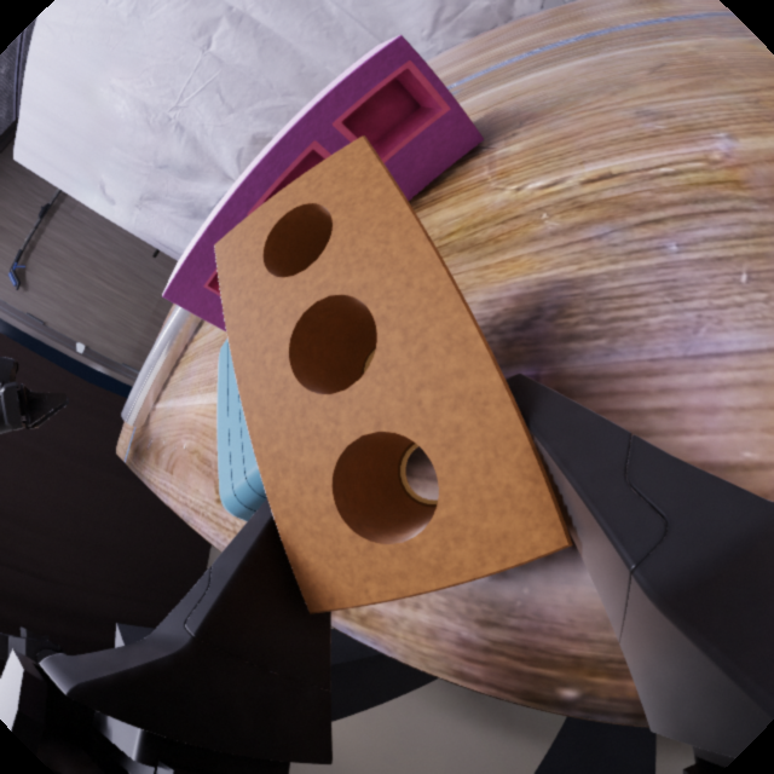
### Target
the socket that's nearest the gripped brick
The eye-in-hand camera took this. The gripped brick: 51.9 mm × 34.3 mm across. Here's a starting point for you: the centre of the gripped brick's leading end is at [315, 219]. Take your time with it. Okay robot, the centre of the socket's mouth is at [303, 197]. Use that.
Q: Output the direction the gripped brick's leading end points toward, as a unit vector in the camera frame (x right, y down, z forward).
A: [-0.35, -0.89, 0.28]

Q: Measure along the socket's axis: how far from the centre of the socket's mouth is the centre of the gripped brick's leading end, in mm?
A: Unclear at this size: roughly 103 to 127 mm. A closer look would settle it.

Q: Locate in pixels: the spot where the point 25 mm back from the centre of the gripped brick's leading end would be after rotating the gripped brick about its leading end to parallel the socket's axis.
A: [325, 253]

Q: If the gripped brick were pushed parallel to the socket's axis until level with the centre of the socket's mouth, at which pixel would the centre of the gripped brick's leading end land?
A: [296, 159]

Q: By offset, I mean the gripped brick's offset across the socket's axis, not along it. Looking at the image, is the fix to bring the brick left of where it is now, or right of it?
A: The fix is to bring it right.

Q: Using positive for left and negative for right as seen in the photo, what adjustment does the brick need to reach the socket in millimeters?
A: -1.7 mm

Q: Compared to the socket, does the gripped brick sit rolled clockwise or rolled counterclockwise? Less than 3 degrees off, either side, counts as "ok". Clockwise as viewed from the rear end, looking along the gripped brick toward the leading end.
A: Clockwise

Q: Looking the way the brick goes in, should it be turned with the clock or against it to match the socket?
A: Against it

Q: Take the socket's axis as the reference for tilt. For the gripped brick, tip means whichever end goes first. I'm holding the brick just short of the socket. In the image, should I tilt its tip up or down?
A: Down

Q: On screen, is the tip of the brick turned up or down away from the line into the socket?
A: up

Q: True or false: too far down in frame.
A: False

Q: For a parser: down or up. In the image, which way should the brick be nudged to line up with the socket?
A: down

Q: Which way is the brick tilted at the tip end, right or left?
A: Left

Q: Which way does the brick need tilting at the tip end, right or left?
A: Right
